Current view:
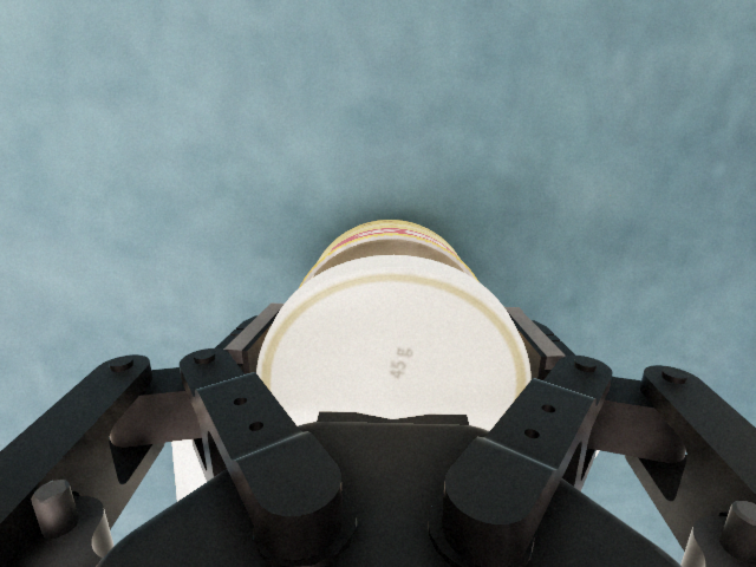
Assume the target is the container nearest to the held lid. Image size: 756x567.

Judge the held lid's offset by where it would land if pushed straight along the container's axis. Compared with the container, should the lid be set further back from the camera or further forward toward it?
Further forward

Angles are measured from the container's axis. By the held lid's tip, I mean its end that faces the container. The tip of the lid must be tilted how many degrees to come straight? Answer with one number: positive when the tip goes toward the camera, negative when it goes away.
-7°

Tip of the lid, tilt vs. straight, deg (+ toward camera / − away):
7°
